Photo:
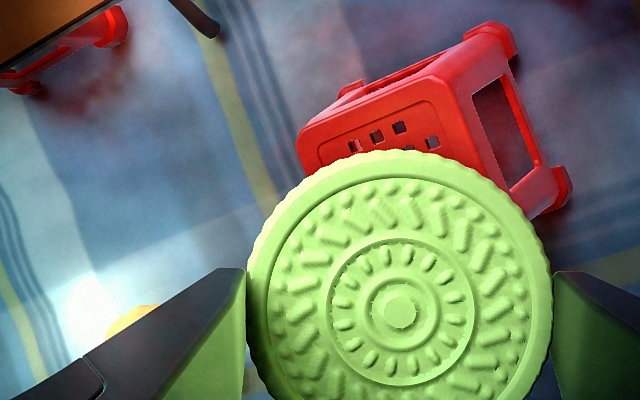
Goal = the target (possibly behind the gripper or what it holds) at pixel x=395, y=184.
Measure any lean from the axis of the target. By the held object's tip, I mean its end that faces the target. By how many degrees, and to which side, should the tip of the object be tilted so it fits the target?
21° to the right

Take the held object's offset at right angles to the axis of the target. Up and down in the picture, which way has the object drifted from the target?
Down

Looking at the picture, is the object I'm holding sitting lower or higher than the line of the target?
lower

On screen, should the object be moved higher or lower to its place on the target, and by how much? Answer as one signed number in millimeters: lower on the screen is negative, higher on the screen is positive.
+15 mm

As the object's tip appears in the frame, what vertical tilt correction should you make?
Tip tilted up

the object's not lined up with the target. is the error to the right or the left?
to the right

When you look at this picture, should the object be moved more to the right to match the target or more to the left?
left
